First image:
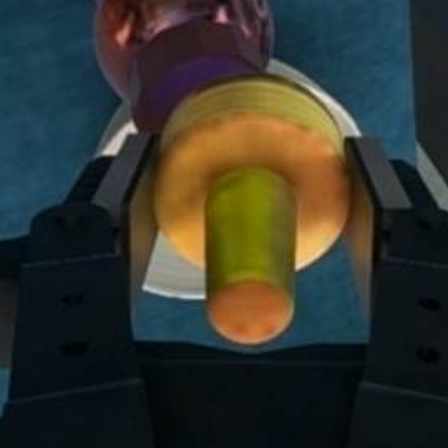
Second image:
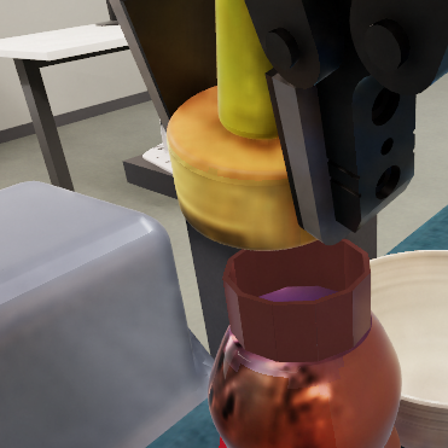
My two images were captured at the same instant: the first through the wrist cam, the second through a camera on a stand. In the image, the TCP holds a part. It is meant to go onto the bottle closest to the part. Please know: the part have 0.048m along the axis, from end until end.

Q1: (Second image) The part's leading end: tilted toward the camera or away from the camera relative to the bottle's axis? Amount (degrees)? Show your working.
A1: If it were straight, the part would be seen about 69° from end-on
It's seen about 54° from end-on
Its rear end leans 69 - 54 = 15° toward the camera, so its leading end points away from the camera
Final answer: Away, 15 degrees

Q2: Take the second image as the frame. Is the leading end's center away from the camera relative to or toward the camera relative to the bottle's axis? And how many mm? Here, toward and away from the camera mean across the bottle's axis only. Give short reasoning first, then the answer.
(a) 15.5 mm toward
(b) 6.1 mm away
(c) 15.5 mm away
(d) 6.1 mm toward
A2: The second image: leading end at [268, 195], bottle at [296, 265]
The first image: leading end at [251, 149], bottle at [205, 112]
Let g be the gap along the axis, d the offset away from the second image's camera, and s the offset to the right in the second image
s ≈ -5.1 mm
In the second image it looks 16.6 mm out along the axis: 0.88 g + 0.48 d + 0.01 s = 16.6
In the first image it looks 7.8 mm across the axis (right is positive): 0.63 d - 0.77 s = 7.8
Solving: g = 15.6 mm, d = 6.1 mm
Final answer: b

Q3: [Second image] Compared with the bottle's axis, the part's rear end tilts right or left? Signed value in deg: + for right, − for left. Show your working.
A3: Leading end at [268, 195]
30 mm back along its center line: [262, 68]
If it were straight, that would be at [254, 56]
The difference has a component of 6.9 px right
At about 5.04 px/mm, that's 6.9 / 5.04 = 1.4 mm
Its rear end leans asin(1.4 / 30) = 3° that way, so its leading end points left
Final answer: 3

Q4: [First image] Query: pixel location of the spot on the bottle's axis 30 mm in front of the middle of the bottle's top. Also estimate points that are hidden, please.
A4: [230, 200]

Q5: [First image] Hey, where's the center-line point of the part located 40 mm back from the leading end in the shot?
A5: [250, 278]

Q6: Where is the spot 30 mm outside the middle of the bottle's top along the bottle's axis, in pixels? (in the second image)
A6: [286, 139]

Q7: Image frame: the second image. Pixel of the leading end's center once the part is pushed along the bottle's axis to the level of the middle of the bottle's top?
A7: [274, 255]

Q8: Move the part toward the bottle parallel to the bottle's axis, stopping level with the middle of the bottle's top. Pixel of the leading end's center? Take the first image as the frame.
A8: [237, 107]
